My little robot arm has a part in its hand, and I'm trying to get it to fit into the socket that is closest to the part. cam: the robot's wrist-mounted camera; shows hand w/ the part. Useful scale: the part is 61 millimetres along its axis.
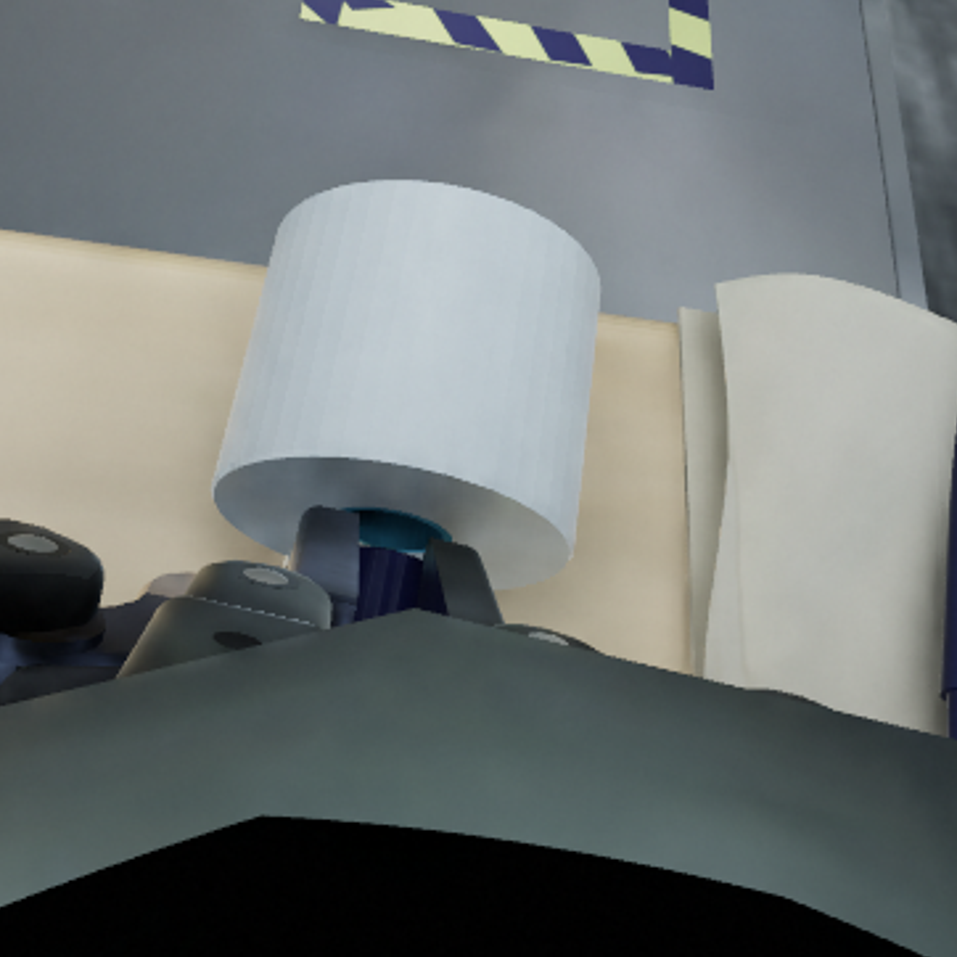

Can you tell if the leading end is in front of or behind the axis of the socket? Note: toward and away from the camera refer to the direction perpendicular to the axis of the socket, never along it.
in front

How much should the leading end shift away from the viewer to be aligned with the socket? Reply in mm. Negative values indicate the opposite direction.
2.9
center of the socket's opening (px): (390, 530)
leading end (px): (384, 561)
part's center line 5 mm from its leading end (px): (376, 604)
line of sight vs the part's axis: 74.4°
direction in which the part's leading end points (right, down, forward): [0.16, -0.85, 0.50]
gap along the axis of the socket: 4.8 mm
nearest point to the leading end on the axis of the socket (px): (383, 569)
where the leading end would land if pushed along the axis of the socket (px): (391, 522)
